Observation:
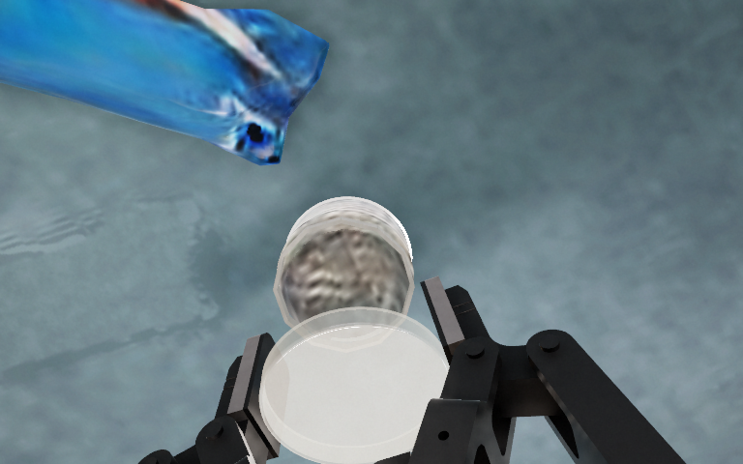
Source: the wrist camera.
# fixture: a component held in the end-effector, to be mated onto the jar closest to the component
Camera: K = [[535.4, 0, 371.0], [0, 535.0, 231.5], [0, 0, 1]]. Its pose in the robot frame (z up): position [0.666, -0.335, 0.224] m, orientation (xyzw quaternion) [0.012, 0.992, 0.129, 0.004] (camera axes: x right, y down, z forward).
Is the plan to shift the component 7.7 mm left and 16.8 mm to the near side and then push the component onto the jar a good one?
Not yet. Swing the component's back end 6° left and 13° to the near side, pivoting on its leading end. Then make that move, and push it straight on.
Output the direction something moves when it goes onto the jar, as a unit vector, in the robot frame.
[0.00, 0.00, -1.00]
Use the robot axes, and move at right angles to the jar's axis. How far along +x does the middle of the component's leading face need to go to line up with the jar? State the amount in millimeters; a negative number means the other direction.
+5.5
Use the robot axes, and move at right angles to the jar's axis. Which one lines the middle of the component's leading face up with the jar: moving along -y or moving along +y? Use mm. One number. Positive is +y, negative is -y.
-17.6
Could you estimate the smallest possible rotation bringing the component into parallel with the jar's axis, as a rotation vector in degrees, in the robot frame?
[14, 4, 0]
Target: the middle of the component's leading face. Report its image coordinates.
[356, 383]
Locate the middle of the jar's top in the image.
[343, 288]
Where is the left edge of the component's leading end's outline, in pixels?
[261, 381]
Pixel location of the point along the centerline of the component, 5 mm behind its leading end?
[357, 395]
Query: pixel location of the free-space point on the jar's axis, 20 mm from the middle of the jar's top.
[340, 309]
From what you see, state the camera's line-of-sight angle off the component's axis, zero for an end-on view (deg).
44°
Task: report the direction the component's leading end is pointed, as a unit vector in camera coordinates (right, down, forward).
[-0.08, -0.48, 0.88]
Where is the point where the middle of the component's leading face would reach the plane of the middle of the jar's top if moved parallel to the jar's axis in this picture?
[359, 331]
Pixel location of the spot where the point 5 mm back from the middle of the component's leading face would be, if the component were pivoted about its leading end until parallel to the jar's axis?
[356, 392]
